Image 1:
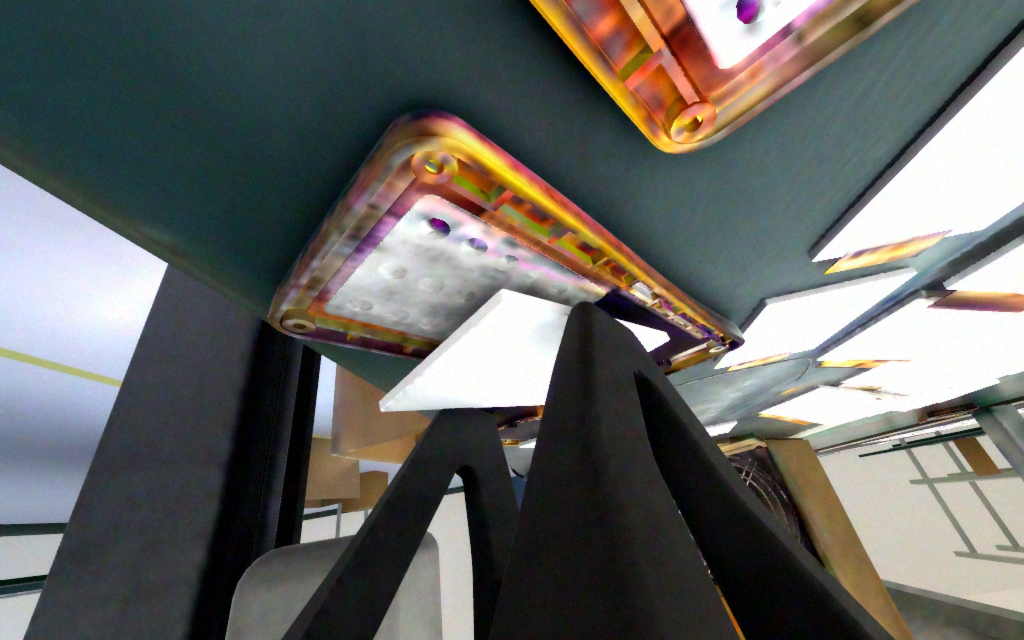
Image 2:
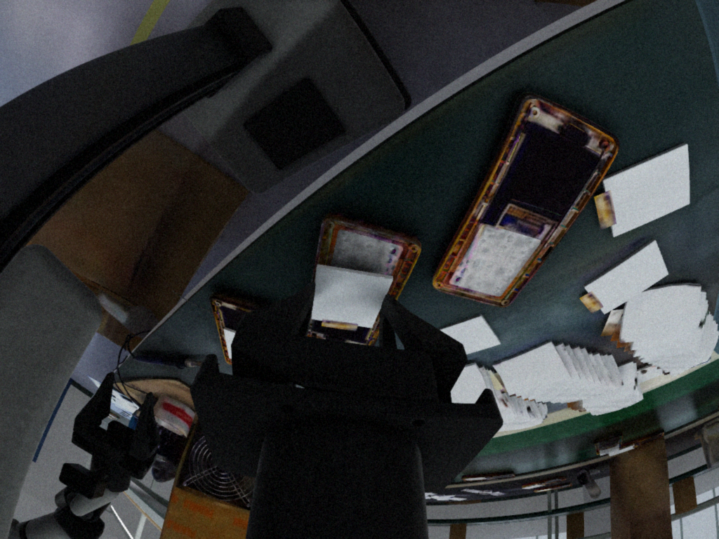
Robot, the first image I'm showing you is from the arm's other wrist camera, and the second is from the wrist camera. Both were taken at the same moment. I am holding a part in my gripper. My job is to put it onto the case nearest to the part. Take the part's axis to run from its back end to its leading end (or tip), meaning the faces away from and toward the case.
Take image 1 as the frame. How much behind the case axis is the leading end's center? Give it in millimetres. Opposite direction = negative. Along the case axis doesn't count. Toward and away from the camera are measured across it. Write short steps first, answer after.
Image 1: leading end at (536, 362), case at (567, 340)
Image 2: leading end at (348, 298), case at (350, 301)
Let g be the gap along the axis, d the offset away from image 1's camera, and s the offset to the right in image 1
s ≈ -8.5 mm
In image 1 it looks 3.5 mm out along the axis: 0.92 g + 0.4 d + 0.02 s = 3.5
In image 2 it looks -1.7 mm across the axis (right is positive): -0.63 d + 0.78 s = -1.7
Solving: g = 7.4 mm, d = -7.8 mm
Answer: -7.8

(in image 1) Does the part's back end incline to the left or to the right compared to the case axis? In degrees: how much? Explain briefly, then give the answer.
Leading end at (536, 362)
10 mm back along its center line: (551, 403)
If it were straight, that would be at (545, 404)
The difference has a component of 6.6 px to the right
At about 4.56 px/mm, that's 6.6 / 4.56 = 1.4 mm
Its back end leans asin(1.4 / 10) = 8° that way, so its leading end points to the left
Answer: 8° right

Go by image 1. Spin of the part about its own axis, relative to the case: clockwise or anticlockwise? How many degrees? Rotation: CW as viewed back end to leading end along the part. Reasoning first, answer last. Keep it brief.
Across its leading end, its midline runs from (483, 399) to (606, 315)
Matched to the case, that would run from (481, 399) to (608, 315)
So it's rolled about 2° anticlockwise
Answer: 2° anticlockwise

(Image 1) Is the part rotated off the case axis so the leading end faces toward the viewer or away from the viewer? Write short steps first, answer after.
If it were straight, the part would be seen about 69° from end-on
It's seen about 70° from end-on
Its back end leans 70 - 69 = 1° away from the viewer, so its leading end points toward the viewer
Answer: Toward
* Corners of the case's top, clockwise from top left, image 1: (408, 102), (750, 344), (606, 398), (255, 332)
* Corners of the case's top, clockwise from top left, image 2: (320, 213), (425, 242), (369, 355), (301, 338)
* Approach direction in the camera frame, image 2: [0.15, -0.70, 0.70]
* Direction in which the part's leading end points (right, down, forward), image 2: [0.07, -0.79, 0.61]
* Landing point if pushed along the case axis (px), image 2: (350, 289)
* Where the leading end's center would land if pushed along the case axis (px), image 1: (531, 334)

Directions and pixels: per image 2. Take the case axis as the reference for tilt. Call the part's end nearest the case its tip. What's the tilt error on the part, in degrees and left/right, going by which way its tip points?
5° left
